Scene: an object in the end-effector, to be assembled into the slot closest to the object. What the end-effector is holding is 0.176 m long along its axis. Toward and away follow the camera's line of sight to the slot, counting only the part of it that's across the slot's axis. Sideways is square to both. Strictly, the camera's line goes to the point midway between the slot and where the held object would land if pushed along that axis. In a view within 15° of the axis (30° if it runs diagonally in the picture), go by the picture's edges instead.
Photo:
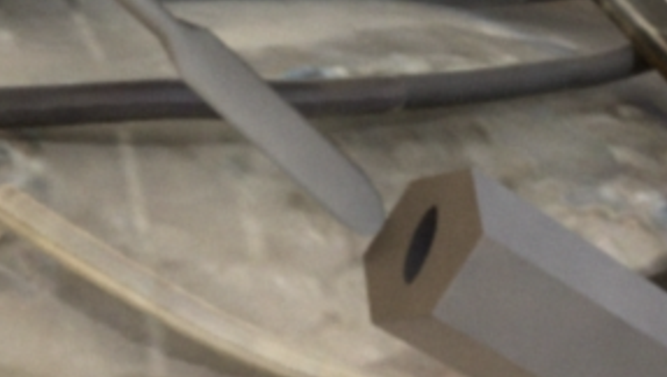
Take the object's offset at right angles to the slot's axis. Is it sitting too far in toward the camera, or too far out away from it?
Too far out away from it
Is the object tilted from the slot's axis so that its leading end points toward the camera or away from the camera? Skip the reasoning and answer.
Away
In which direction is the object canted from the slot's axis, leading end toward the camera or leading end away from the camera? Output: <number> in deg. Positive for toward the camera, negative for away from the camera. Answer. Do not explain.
-4
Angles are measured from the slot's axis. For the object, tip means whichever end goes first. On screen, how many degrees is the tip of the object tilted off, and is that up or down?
9°, down
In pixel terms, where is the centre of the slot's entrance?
(420, 244)
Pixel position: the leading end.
(381, 224)
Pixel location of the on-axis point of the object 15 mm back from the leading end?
(288, 139)
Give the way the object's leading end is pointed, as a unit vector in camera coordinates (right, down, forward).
[0.59, 0.51, 0.62]
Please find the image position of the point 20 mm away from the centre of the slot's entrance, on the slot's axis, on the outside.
(269, 154)
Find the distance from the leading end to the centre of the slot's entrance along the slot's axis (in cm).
0.22 cm
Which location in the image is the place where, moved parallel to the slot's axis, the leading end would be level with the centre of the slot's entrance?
(397, 234)
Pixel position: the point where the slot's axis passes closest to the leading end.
(404, 235)
